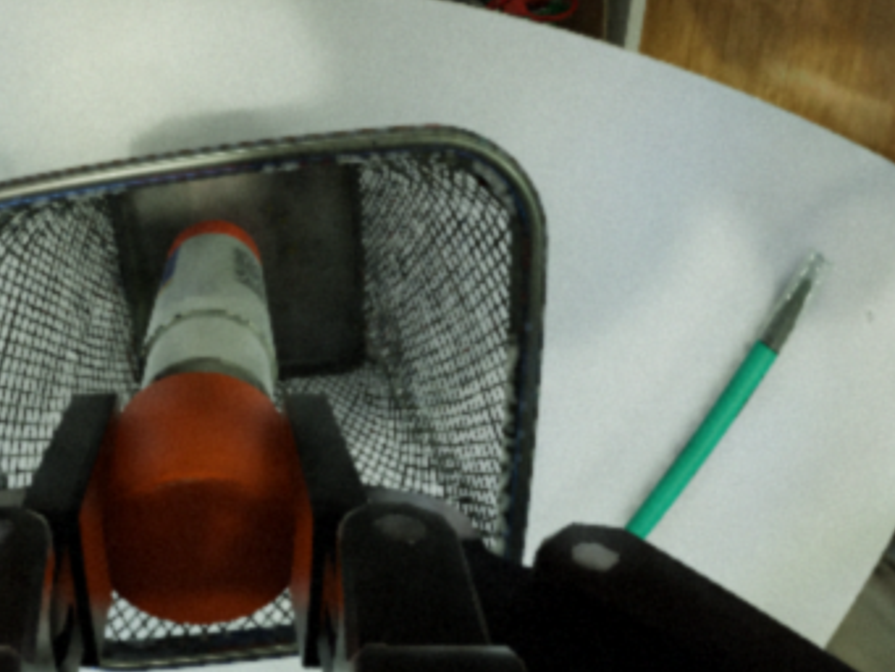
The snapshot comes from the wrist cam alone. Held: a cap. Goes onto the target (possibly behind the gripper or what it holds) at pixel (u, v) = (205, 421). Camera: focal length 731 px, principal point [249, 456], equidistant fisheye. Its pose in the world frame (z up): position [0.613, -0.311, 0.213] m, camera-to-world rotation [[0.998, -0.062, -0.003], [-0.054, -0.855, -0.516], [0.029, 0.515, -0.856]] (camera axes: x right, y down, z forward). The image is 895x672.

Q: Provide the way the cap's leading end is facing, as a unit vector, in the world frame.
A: [-0.01, 0.09, -1.00]

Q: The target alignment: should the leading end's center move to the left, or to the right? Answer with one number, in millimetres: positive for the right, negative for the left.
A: +1

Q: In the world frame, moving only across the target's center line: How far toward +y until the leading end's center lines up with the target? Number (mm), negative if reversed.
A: -2

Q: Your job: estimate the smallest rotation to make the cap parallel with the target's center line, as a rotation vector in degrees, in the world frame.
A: [-5, 0, 0]

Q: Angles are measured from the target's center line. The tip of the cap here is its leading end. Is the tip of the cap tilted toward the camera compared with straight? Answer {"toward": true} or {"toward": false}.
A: {"toward": true}

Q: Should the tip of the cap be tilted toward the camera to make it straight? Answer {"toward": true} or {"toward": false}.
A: {"toward": false}

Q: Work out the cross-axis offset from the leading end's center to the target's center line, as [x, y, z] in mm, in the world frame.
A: [0.4, -1.7, 0.0]

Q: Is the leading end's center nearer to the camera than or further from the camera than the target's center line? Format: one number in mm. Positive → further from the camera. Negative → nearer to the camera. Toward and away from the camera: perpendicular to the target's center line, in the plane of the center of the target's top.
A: -2

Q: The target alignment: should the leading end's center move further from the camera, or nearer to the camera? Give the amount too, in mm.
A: 2 mm further

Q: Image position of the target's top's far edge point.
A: [202, 480]

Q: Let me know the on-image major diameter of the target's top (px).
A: 140

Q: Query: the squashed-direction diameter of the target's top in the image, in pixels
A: 121

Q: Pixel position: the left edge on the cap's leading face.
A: [113, 444]

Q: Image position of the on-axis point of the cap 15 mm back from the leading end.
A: [199, 509]

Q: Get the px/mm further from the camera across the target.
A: 5.2

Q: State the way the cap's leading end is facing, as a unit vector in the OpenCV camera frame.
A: [-0.04, -0.59, 0.81]

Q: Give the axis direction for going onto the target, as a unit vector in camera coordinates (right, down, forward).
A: [-0.03, -0.52, 0.86]

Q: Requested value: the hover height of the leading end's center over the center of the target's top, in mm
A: 12

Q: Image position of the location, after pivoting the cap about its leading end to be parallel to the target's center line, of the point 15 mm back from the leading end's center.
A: [197, 502]

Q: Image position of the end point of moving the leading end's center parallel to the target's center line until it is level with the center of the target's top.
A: [202, 412]

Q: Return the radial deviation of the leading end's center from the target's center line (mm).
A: 2
